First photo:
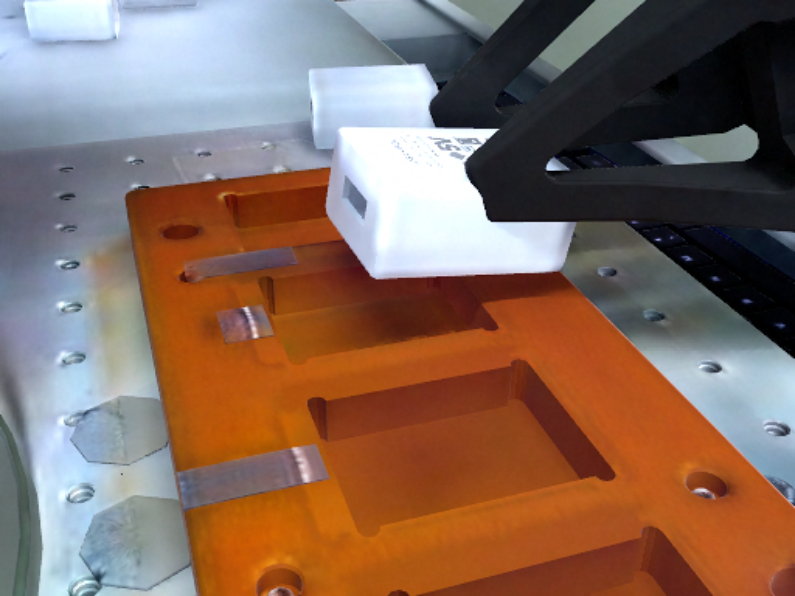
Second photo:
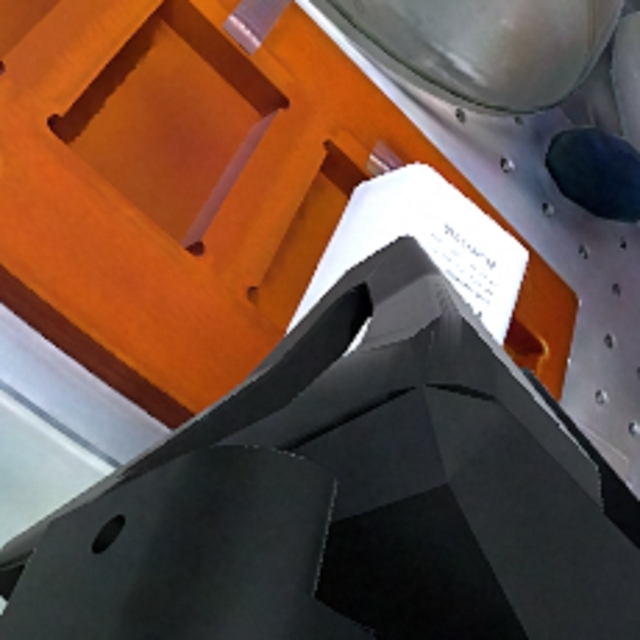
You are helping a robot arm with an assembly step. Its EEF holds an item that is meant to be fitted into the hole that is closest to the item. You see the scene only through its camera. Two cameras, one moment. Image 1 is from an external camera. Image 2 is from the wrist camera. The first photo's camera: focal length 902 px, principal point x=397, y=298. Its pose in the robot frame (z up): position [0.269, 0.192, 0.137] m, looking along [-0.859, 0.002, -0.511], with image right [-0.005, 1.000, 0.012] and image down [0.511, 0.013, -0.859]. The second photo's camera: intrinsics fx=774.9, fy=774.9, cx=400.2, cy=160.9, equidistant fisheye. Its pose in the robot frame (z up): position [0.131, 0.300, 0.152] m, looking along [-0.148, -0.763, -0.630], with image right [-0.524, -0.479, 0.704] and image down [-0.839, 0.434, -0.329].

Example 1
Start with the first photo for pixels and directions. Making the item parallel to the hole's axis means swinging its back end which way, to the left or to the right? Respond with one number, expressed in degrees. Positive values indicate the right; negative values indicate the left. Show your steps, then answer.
Leading end at x=438, y=243
20 mm back along its center line: x=457, y=163
If it were straight, that would be at x=442, y=162
The difference has a component of 15.4 px to the right
At about 4.57 px/mm, that's 15.4 / 4.57 = 3.4 mm
Its back end leans asin(3.4 / 20) = 10° that way, so its leading end points to the left
=> -10
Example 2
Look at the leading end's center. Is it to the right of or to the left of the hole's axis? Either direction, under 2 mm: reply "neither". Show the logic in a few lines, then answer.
Leading end at x=438, y=243, hole at x=373, y=302
Gap along the axis ≈ 11.3 mm
Pushed straight in, it lands at x=437, y=286
Its miss has a component of 63.6 px to the right
Scale that way ≈ 4.29 px/mm
Offset = 63.6 / 4.29 = 14.8 mm
=> right
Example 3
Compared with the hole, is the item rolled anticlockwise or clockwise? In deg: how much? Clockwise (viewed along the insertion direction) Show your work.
Across its leading end, its midline runs from x=346, y=246 to x=523, y=241
Matched to the hole, that would run from x=344, y=242 to x=526, y=245
So it's rolled about 4° anticlockwise
=> 4 degrees anticlockwise
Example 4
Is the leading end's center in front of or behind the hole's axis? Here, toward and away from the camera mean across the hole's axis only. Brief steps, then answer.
The first photo: leading end at x=438, y=243, hole at x=373, y=302
The second photo: leading end at x=369, y=323, hole at x=350, y=265
Let g be the gap along the axis, d the offset away from the first photo's camera, and s the offset to the right in the first photo
s ≈ 14.8 mm
In the first photo it looks 13.5 mm out along the axis: 0.86 g + 0.52 d - 0.02 s = 13.5
In the second photo it looks 12.2 mm across the axis (down is positive): 0.95 d + 0.31 s = 12.2
Solving: g = 11.2 mm, d = 8.0 mm
=> behind
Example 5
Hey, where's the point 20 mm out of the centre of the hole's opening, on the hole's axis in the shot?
x=373, y=224
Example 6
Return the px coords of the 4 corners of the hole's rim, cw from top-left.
x=254, y=278, x=440, y=251, x=502, y=329, x=290, y=366
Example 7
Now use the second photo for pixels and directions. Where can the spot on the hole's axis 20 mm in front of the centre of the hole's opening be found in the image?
x=415, y=241
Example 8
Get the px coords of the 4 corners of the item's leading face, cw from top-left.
x=352, y=184, x=460, y=269, x=387, y=461, x=257, y=386
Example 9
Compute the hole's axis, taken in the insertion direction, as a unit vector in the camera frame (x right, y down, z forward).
[-0.70, 0.33, 0.63]
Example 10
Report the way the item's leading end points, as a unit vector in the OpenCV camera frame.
[-0.62, 0.23, 0.75]
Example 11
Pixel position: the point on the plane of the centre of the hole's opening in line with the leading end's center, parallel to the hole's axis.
x=333, y=333
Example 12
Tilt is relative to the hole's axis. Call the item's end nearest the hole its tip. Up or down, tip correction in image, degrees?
Down 5°
